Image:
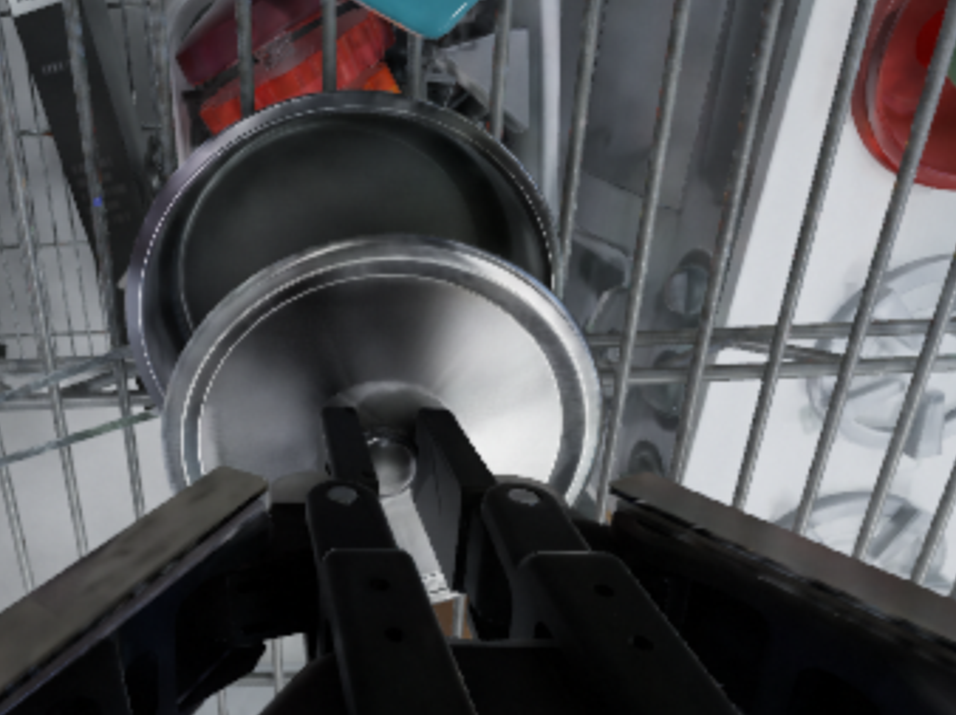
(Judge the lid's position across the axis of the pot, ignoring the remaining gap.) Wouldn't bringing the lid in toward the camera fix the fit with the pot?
Yes
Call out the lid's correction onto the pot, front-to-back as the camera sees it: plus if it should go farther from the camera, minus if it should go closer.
-27.4 mm
